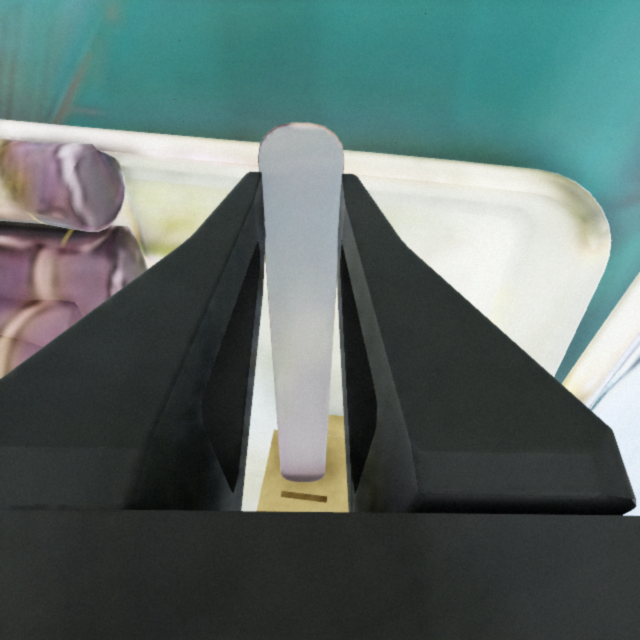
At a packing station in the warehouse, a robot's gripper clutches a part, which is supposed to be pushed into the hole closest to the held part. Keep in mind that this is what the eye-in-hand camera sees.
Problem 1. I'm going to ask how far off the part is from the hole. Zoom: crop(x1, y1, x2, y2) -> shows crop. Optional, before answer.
crop(200, 390, 360, 550)
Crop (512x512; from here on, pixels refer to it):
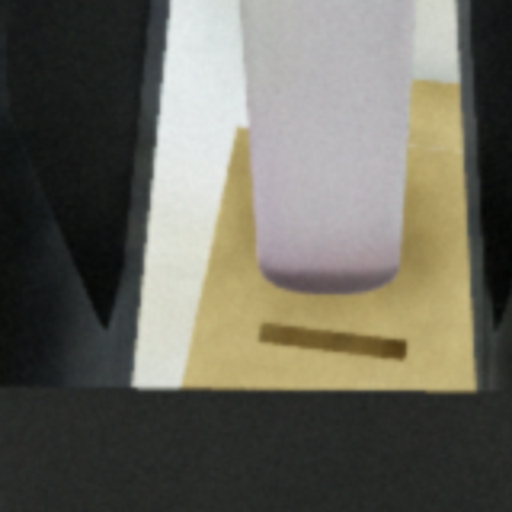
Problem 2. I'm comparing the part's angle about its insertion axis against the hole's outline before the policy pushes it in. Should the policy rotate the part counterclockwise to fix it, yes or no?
No.
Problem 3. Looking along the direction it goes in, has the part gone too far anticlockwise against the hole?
Yes
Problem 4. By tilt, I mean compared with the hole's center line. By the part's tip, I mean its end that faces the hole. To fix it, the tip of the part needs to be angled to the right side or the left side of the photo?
It needs to be angled to the right side.
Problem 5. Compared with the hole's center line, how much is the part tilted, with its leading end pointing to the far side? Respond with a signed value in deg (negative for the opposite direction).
-6
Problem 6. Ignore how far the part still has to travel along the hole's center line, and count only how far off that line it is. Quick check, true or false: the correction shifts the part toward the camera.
True
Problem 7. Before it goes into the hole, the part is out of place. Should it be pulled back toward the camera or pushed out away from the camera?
Pulled back
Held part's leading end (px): (329, 290)
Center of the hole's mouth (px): (332, 341)
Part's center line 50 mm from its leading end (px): (328, 69)
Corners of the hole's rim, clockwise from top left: (261, 322), (407, 340), (405, 361), (257, 342)
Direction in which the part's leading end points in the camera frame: [-0.02, 0.69, 0.72]
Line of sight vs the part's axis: 26 deg
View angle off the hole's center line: 18 deg
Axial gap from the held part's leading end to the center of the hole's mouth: 2 mm
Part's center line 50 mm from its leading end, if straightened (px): (285, 126)
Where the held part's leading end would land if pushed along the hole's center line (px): (330, 295)
